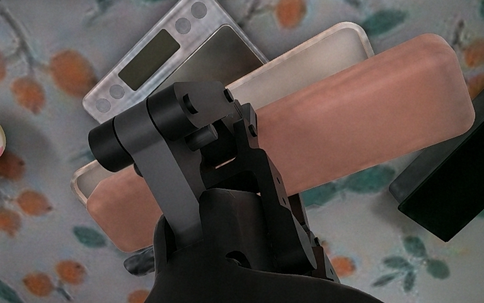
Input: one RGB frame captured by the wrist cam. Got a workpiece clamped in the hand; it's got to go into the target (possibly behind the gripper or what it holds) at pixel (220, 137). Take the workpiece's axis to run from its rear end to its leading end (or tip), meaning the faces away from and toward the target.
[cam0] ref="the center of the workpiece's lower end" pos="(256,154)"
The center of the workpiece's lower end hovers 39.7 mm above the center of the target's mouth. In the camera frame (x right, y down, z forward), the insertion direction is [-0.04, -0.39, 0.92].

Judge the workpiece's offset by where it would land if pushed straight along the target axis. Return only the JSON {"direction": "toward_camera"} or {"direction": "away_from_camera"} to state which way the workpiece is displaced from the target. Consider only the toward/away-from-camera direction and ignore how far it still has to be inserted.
{"direction": "toward_camera"}
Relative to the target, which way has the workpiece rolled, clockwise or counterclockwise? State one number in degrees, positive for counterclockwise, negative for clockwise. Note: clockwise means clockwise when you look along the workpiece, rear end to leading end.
0
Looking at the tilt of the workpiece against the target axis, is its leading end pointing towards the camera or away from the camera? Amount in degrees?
Towards, 5°
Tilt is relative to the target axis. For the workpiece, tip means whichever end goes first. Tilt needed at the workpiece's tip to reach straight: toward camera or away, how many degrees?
Away, 5°
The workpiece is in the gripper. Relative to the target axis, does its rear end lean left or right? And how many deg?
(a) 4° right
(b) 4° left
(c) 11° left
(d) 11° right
c
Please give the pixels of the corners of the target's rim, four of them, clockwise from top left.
(67,181), (355,21), (383,89), (110,233)
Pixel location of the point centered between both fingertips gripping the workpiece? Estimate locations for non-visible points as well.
(257,161)
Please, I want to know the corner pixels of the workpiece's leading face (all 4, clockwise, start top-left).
(91,185), (441,25), (470,114), (134,238)
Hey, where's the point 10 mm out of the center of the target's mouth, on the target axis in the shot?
(220,143)
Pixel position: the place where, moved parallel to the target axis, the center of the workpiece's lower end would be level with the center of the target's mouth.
(251,128)
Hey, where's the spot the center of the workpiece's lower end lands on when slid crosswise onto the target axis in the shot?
(220,164)
